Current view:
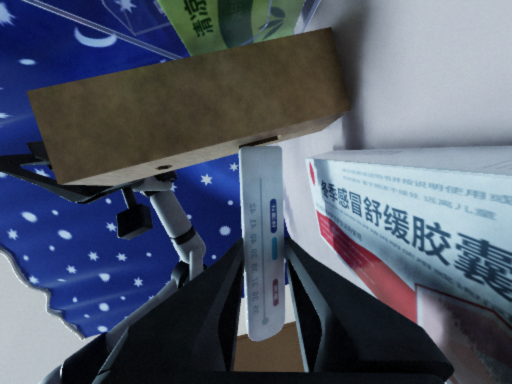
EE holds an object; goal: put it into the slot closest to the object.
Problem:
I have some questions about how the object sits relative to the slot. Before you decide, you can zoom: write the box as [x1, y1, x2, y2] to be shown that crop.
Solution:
[170, 80, 380, 290]
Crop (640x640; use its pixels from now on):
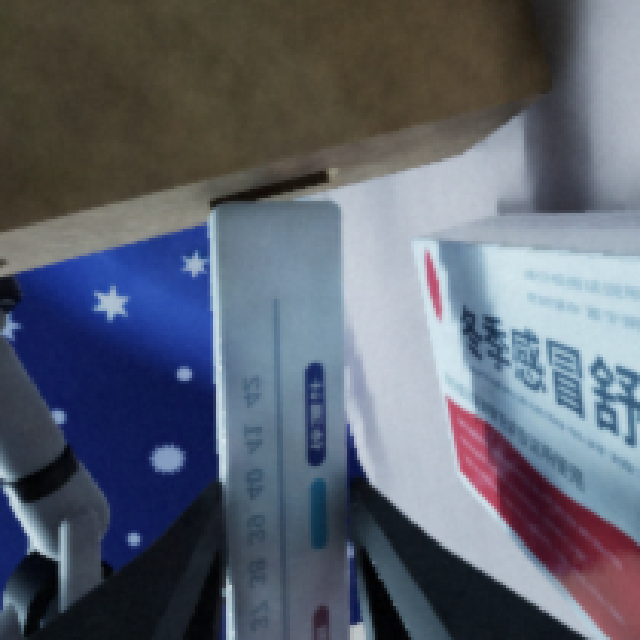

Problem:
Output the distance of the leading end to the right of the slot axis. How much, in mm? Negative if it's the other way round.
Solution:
0

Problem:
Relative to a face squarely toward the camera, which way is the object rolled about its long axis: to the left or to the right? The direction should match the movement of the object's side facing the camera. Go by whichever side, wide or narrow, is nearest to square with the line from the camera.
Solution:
Right

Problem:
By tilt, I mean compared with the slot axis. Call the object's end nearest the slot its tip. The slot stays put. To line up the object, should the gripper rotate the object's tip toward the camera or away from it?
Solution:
Rotate the tip 2° away from the camera.

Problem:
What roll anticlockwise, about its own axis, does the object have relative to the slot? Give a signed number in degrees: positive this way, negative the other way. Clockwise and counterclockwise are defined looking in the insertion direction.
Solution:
-11

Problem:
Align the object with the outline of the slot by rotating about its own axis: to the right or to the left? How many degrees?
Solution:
Left, 11°

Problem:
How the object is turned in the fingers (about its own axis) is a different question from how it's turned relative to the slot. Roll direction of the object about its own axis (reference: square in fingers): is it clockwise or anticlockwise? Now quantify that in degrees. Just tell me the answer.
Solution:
Clockwise, 19°

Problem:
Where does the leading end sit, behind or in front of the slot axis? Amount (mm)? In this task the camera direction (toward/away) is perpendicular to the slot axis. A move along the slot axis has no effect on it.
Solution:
Unclear from this view: probably between 12 mm in front and 0 mm. I'd look again from closer, or from another side.

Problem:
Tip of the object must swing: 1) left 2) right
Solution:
1

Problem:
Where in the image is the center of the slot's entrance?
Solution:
(273,190)

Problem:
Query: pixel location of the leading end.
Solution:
(275,202)

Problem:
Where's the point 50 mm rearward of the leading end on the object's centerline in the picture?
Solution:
(282,423)

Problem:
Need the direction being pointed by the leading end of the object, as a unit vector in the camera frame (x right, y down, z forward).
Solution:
[-0.04, -0.99, -0.11]

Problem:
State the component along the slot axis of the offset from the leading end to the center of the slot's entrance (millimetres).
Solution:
3 mm

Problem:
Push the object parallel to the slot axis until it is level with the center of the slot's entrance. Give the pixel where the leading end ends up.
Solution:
(271,187)

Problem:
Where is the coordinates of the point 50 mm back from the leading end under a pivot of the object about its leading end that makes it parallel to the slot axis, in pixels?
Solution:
(335,418)
